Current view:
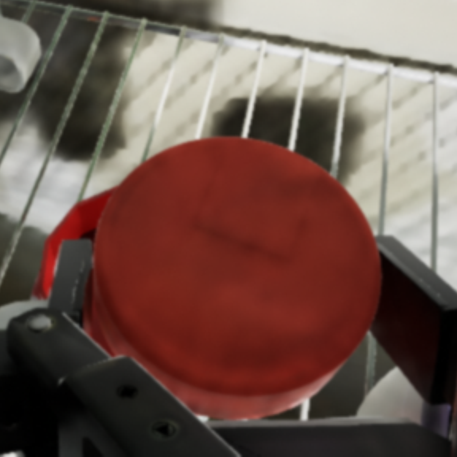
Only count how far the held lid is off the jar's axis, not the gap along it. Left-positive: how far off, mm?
-22.9 mm
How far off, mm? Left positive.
-22.9 mm
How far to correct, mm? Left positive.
22.9 mm
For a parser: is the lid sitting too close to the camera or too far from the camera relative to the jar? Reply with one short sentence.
It is too close to the camera.
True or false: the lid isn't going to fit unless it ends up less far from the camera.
False
